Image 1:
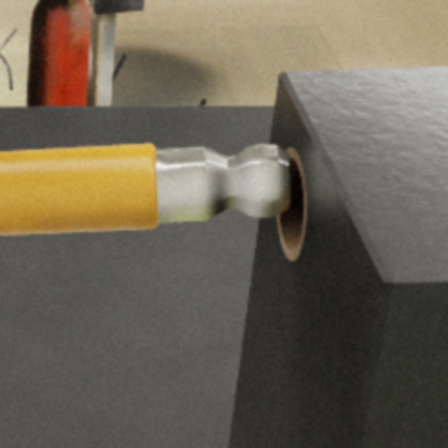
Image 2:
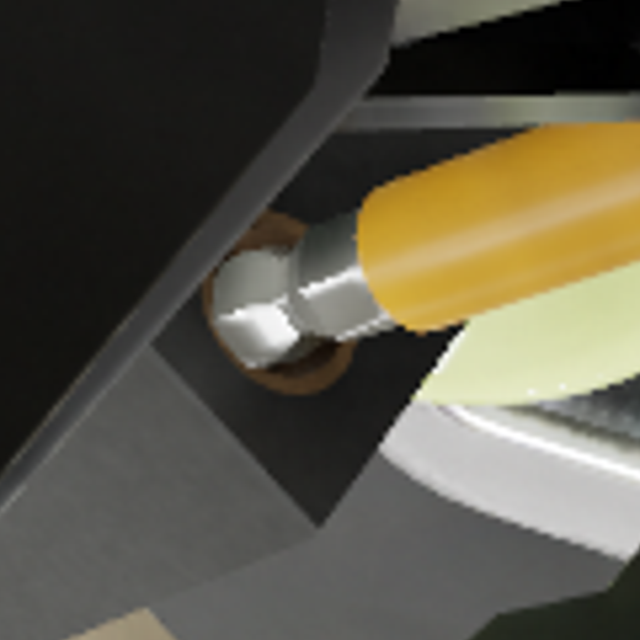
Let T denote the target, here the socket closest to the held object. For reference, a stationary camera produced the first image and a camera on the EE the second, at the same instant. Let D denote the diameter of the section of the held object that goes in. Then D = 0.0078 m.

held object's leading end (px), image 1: (289, 179)
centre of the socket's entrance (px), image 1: (290, 204)
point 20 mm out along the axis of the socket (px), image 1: (69, 210)
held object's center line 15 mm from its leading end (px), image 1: (117, 188)
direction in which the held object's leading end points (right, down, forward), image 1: [0.98, -0.04, -0.22]
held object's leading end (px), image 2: (240, 316)
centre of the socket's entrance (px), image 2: (280, 301)
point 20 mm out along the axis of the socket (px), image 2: (517, 178)
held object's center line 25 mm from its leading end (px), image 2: (614, 183)
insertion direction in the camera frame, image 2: [-0.61, 0.33, 0.72]
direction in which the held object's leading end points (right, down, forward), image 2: [-0.74, 0.28, 0.61]
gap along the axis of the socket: 0.9 mm
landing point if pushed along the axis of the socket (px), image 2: (230, 322)
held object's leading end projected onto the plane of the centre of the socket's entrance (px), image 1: (299, 179)
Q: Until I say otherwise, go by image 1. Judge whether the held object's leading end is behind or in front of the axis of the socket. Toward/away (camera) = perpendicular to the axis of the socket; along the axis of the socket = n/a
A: in front
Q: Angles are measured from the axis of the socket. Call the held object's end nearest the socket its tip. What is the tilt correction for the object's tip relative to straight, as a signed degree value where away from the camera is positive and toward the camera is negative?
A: +11°
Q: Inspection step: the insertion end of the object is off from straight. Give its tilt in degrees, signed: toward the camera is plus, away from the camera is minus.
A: 11°
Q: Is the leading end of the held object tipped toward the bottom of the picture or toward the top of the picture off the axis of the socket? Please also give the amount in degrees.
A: up, 1 deg
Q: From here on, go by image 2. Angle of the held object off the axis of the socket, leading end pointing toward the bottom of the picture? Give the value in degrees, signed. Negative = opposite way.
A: -6
